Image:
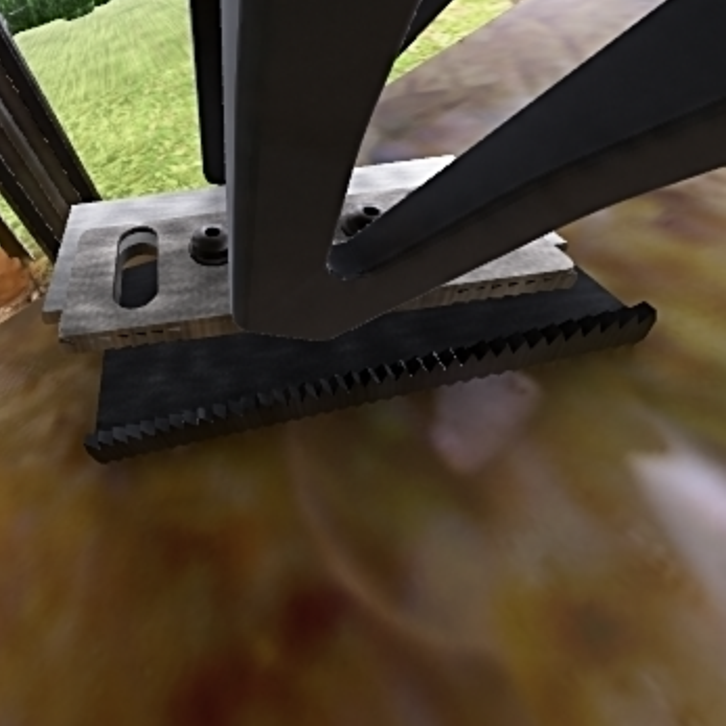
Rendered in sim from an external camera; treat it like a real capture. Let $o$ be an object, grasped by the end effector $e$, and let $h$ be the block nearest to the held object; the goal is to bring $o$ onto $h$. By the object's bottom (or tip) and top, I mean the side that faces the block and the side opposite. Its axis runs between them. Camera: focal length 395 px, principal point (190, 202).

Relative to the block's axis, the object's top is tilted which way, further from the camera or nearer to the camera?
further
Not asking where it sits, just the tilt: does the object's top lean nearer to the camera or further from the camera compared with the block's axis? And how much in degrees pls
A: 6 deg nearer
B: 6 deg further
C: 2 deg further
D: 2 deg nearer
C
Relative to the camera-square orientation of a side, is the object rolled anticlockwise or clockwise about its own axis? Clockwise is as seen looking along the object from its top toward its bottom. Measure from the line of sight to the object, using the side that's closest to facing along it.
anticlockwise
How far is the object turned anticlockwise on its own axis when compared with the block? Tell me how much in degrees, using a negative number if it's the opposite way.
-1
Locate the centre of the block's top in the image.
(305, 289)
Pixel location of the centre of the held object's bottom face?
(284, 243)
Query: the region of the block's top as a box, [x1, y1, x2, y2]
[92, 168, 650, 461]
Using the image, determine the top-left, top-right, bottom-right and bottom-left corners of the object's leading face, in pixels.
(74, 215), (449, 166), (597, 286), (36, 361)
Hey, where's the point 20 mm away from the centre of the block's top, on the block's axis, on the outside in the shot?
(290, 215)
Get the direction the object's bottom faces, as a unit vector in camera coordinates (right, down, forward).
[0.10, 0.81, 0.58]
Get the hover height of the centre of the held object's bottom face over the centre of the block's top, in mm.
13.8
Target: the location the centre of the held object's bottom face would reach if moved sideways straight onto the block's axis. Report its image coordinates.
(295, 241)
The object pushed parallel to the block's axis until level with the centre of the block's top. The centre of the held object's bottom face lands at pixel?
(295, 292)
